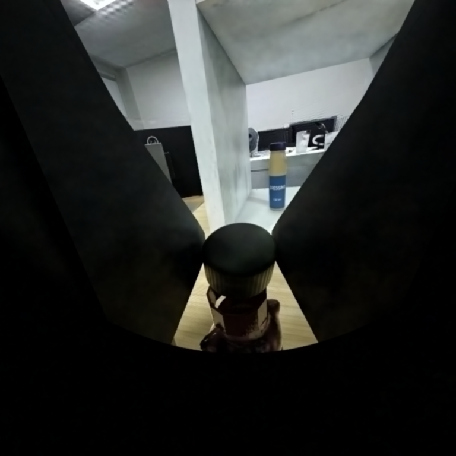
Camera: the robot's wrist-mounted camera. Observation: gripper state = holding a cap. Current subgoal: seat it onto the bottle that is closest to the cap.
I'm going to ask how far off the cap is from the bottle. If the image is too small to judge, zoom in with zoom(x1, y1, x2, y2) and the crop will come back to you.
zoom(160, 220, 310, 370)
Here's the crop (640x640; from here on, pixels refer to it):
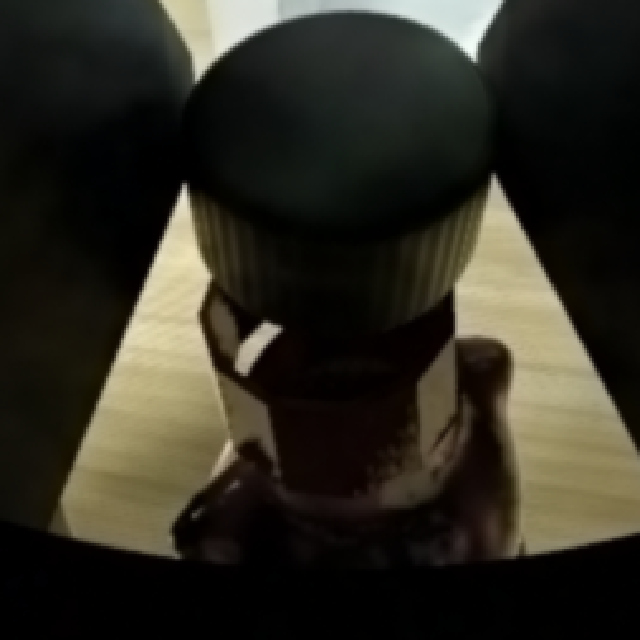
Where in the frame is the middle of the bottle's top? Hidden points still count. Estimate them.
(325,295)
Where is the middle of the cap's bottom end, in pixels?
(336,200)
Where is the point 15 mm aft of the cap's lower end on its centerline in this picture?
(335,127)
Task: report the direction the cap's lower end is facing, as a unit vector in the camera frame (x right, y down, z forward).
[0.05, 0.74, 0.67]
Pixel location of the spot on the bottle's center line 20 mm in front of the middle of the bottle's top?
(310,173)
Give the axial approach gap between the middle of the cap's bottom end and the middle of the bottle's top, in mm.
9.3
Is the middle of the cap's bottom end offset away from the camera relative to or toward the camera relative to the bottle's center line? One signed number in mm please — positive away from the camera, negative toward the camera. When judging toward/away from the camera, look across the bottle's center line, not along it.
7.5
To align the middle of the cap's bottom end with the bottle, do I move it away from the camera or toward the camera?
Toward
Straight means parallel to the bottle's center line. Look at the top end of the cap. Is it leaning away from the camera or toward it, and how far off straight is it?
Toward the camera, 16 degrees
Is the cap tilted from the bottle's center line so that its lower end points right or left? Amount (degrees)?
3° left
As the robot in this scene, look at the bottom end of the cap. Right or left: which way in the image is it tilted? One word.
left
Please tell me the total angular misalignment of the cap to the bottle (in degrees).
16
